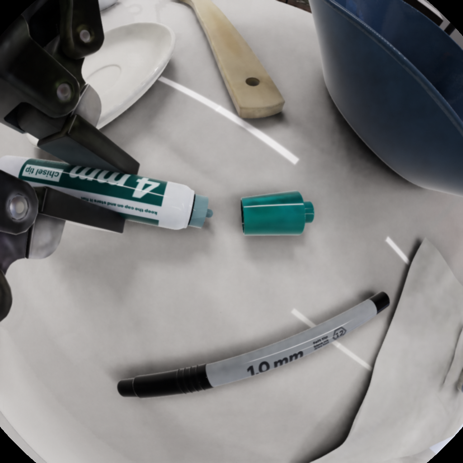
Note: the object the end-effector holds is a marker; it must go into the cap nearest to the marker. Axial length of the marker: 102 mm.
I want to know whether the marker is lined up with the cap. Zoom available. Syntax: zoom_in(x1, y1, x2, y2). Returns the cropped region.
zoom_in(130, 140, 290, 300)
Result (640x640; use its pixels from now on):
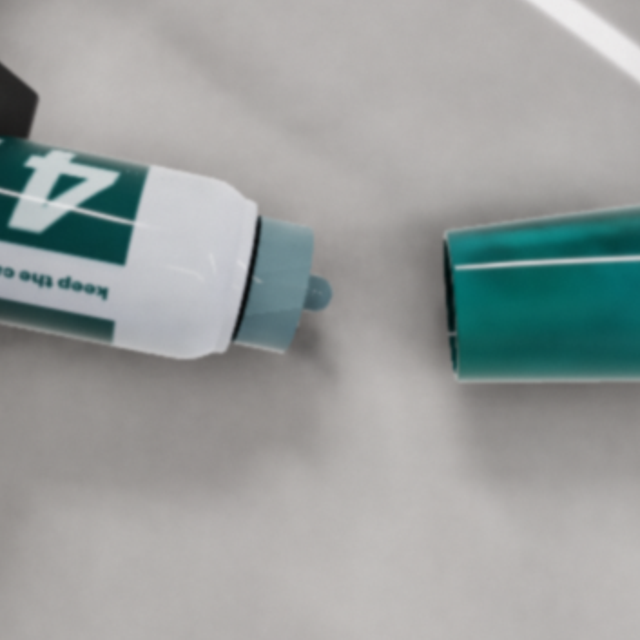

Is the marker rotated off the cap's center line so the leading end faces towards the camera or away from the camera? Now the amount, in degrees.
17 deg away

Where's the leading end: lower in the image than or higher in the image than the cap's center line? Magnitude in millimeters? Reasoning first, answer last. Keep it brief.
Leading end at (332, 297), cap at (450, 306)
Gap along the axis ≈ 11.4 mm
Pushed straight in, it lands at (448, 288)
Its miss has a component of 17.9 px up in the image
Scale that way ≈ 10.25 px/mm
Offset = 17.9 / 10.25 = 1.7 mm
So: 1.7 mm higher

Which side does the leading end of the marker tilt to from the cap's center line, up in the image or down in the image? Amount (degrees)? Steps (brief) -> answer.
Leading end at (332, 297)
20 mm back along its center line: (131, 254)
If it were straight, that would be at (137, 314)
The difference has a component of 57.4 px up in the image
At about 10.2 px/mm, that's 57.4 / 10.2 = 5.6 mm
Its rear end leans asin(5.6 / 20) = 16° that way, so its leading end points down in the image
So: 16 deg down

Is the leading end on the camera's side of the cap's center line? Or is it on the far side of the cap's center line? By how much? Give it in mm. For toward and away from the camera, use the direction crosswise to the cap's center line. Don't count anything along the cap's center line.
Can't tell exactly from this view: probably between 8.0 mm to the camera's side and 5.0 mm to the far side. A closer look or another angle would help.

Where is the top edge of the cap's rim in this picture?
(445, 237)

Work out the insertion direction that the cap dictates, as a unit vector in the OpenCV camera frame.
[1.00, -0.08, 0.00]

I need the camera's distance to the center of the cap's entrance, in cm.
8.1 cm

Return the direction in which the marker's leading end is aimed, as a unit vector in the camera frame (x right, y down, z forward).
[0.93, 0.19, 0.30]

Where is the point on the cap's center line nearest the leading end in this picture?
(333, 315)

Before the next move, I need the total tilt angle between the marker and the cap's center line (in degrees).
23
